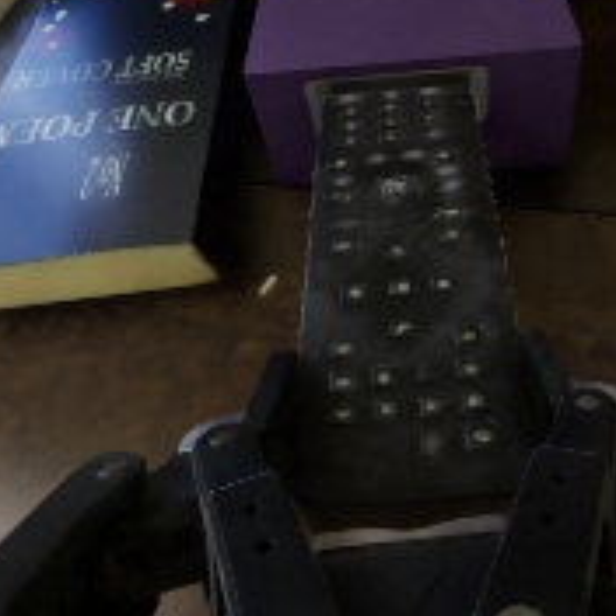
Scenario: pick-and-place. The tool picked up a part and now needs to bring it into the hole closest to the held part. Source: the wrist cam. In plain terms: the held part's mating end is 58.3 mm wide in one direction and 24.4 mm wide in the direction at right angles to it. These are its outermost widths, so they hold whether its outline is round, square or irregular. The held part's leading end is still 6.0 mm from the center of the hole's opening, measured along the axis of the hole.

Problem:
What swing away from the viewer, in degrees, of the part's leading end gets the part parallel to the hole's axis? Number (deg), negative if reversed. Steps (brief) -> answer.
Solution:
If it were straight, the part would be seen about 47° from end-on
It's seen about 43° from end-on
Its rear end leans 47 - 43 = 4° toward the viewer, so its leading end points away from the viewer
Answer: -4

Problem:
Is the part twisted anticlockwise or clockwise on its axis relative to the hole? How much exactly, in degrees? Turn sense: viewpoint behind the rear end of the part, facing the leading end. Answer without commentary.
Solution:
1 deg clockwise

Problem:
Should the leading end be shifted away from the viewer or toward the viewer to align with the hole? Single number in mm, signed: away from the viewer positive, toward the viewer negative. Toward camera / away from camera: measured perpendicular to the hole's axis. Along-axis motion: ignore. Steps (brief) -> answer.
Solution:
Leading end at (398, 109), hole at (398, 102)
Gap along the axis ≈ 6.0 mm
Pushed straight in, it lands at (398, 98)
Its miss has a component of 4.4 px toward the viewer
Scale that way ≈ 1.73 px/mm
Offset = 4.4 / 1.73 = 2.5 mm
Answer: 2.5

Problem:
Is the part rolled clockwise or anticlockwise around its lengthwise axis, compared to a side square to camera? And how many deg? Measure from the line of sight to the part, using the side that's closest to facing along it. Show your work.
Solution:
Across its leading end, its midline runs from (330, 115) to (467, 103)
Square to the camera, that would run from (329, 113) to (467, 105)
So it's rolled about 2° anticlockwise
Answer: 2 deg anticlockwise
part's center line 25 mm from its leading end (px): (401, 157)
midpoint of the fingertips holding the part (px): (409, 368)
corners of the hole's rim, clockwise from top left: (314, 83), (477, 70), (477, 120), (326, 133)
